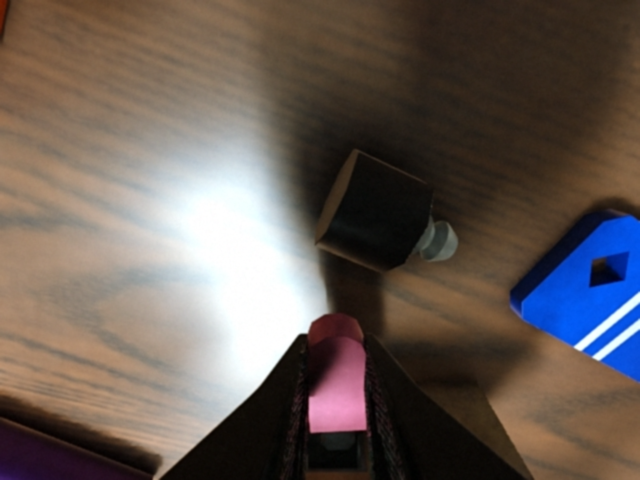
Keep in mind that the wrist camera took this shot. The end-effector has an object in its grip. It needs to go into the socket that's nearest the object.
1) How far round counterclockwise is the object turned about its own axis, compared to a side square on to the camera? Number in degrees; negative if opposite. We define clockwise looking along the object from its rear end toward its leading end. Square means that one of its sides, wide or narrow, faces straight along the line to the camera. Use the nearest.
3

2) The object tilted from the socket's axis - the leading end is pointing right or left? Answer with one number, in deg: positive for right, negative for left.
1

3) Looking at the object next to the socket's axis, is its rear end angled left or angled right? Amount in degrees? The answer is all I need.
1° left

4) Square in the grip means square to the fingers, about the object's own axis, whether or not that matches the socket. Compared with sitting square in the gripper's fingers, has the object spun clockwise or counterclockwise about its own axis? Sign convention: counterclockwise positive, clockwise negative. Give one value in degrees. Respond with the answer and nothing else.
3

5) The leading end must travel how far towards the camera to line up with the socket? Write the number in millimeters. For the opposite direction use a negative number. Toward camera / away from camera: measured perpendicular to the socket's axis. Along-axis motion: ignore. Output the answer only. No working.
2

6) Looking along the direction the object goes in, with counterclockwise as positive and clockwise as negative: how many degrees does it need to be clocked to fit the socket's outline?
-2°

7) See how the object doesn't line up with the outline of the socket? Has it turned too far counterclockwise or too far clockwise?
counterclockwise

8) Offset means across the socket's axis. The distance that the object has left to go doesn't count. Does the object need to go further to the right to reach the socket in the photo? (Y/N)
N

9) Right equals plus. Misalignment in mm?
2 mm
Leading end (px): [338, 443]
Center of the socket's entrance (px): [332, 450]
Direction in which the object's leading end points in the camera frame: [0.04, 0.92, 0.40]
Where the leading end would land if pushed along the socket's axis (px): [338, 445]
